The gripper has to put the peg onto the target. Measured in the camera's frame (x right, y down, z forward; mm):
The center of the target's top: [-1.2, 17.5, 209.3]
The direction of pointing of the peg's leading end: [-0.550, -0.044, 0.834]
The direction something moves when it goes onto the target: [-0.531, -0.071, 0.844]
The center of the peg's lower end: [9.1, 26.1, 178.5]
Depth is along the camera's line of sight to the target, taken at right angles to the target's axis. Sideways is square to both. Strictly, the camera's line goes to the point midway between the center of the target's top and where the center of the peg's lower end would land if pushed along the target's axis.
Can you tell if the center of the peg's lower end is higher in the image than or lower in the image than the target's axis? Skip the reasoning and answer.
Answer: lower

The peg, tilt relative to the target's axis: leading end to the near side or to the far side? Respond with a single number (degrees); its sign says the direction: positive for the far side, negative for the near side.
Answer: -1

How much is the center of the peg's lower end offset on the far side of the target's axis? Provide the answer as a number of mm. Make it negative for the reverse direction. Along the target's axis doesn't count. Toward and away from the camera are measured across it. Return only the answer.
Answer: -5.5

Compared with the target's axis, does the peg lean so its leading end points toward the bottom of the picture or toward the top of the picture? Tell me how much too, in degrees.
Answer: down, 2°
